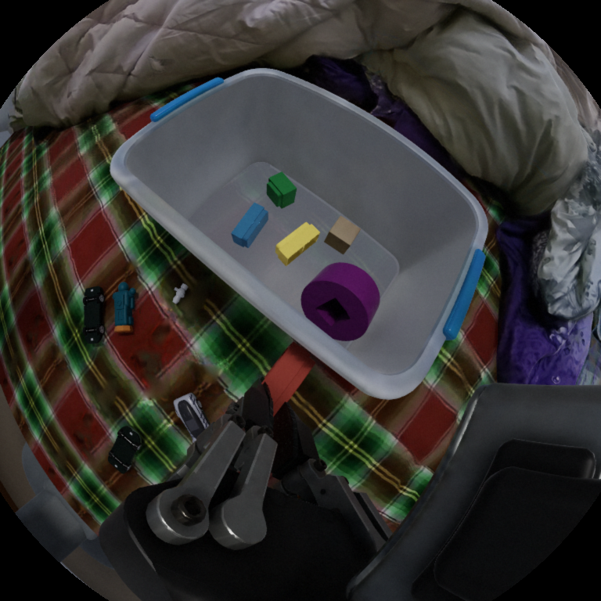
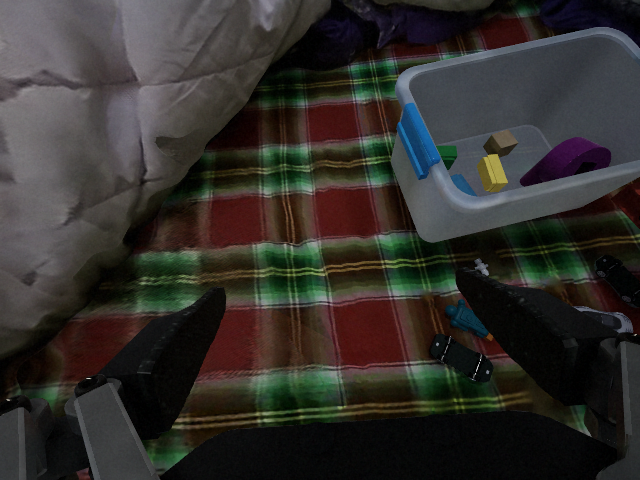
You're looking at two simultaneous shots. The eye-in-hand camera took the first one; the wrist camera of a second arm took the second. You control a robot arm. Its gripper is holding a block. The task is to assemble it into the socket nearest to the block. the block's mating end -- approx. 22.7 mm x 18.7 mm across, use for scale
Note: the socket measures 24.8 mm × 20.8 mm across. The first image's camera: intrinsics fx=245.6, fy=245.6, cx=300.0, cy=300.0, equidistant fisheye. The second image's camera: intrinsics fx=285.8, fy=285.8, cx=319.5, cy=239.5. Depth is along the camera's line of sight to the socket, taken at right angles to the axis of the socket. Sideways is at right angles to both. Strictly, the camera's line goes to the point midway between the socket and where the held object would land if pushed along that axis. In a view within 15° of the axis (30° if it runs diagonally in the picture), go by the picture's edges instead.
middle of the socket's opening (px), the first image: (332, 313)
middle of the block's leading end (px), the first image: (302, 353)
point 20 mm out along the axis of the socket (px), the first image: (321, 328)
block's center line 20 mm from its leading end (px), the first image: (283, 378)
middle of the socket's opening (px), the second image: (583, 172)
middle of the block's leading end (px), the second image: (627, 189)
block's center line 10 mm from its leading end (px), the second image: (635, 197)
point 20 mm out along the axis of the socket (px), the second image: (598, 180)
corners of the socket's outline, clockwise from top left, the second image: (583, 161), (598, 162), (583, 181), (568, 181)
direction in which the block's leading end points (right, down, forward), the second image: [-0.23, -0.84, 0.50]
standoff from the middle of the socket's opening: 51.3 mm
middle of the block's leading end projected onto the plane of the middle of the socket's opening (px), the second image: (585, 166)
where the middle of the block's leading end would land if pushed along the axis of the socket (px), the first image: (336, 307)

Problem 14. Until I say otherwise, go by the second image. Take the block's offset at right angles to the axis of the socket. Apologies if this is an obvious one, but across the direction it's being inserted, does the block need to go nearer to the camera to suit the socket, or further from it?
further

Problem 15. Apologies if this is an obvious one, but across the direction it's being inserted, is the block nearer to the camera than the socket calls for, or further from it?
nearer

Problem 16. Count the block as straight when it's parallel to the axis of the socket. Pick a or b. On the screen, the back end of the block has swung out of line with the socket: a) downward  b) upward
a

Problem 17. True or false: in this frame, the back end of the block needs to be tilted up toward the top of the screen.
True

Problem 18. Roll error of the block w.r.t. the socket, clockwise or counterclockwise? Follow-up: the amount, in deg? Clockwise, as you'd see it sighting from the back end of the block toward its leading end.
15° counterclockwise

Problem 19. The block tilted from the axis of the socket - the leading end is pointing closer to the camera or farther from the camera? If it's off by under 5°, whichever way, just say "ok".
closer
